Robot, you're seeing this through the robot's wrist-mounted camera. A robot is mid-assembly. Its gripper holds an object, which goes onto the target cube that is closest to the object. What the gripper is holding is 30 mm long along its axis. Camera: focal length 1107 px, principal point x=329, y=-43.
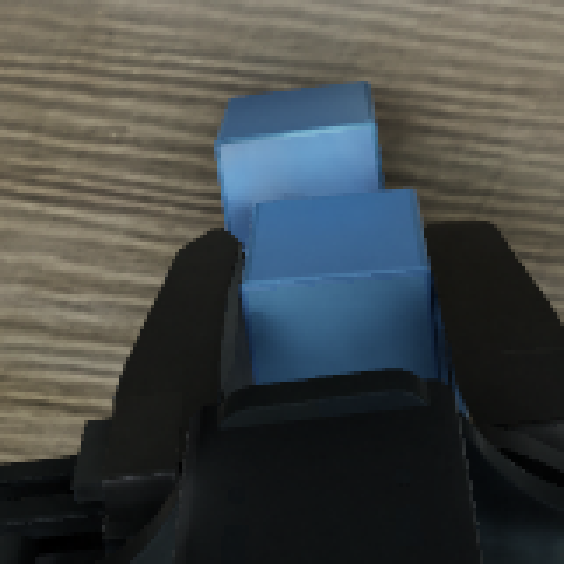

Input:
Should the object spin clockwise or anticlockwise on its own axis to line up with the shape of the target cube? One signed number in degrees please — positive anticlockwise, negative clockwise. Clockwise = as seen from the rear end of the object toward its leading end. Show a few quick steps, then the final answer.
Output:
Across its leading end, its midline runs from x=261, y=273 to x=423, y=257
Matched to the target cube, that would run from x=262, y=274 to x=423, y=256
So it's rolled about 1° clockwise
Answer: +1

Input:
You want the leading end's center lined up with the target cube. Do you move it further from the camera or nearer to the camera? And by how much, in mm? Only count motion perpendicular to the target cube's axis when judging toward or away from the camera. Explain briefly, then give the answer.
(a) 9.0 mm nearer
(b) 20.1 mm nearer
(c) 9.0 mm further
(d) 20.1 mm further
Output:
Leading end at x=342, y=265, target cube at x=305, y=210
Gap along the axis ≈ 3.1 mm
Pushed straight on, it lands at x=342, y=258
Its miss has a component of 46.9 px further from the camera
Scale that way ≈ 5.2 px/mm
Offset = 46.9 / 5.2 = 9.0 mm
Answer: a

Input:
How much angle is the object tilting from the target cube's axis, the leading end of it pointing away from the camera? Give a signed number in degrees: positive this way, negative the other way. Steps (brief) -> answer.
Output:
Leading end at x=342, y=265
20 mm back along its center line: x=343, y=325
If it were straight, that would be at x=344, y=318
The difference has a component of 7.6 px further from the camera
At about 5.76 px/mm, that's 7.6 / 5.76 = 1.3 mm
Its rear end leans asin(1.3 / 20) = 4° that way, so its leading end points nearer to the camera
Answer: -4

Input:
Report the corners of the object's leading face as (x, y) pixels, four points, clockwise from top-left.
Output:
x=252, y=200, x=416, y=184, x=430, y=328, x=271, y=344

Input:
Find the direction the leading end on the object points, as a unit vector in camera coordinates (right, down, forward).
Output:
[0.00, -0.22, 0.98]

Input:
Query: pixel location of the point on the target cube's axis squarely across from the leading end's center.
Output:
x=304, y=217
